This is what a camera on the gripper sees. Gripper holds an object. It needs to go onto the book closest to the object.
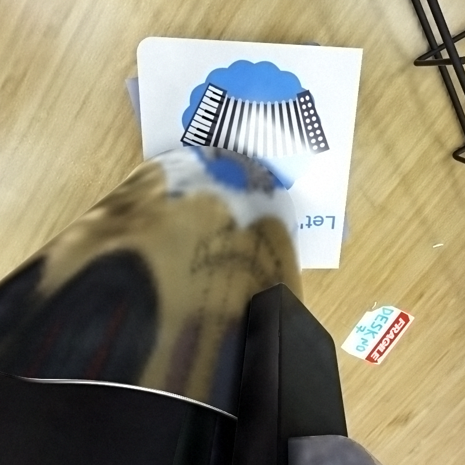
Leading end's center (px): x=207, y=231
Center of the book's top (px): x=249, y=166
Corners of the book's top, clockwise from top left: x=134, y=35, x=364, y=46, x=339, y=269, x=149, y=270
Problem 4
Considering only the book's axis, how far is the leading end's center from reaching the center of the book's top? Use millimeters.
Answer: Can't tell exactly when looking along the axis: roughly 7 to 22 mm. A look from the side would settle it.
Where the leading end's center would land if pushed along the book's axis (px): x=209, y=220
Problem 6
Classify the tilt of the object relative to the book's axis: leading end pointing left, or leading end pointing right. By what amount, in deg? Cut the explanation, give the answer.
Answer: 5° right
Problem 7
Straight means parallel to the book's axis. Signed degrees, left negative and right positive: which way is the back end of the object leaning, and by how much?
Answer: -5°
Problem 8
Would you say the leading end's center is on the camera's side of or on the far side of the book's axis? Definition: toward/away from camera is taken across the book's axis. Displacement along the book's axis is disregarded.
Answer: Far side
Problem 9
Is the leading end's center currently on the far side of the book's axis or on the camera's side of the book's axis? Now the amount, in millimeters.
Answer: 27 mm to the far side
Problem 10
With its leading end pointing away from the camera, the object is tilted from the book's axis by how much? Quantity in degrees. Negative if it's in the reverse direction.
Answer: -10
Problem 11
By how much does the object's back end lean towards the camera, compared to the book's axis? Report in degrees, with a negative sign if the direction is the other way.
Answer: -10
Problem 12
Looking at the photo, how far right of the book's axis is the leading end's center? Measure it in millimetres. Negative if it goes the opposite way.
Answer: -15
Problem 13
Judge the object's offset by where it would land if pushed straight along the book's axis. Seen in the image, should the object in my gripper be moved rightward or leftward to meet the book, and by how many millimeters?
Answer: Rightward, 15 mm
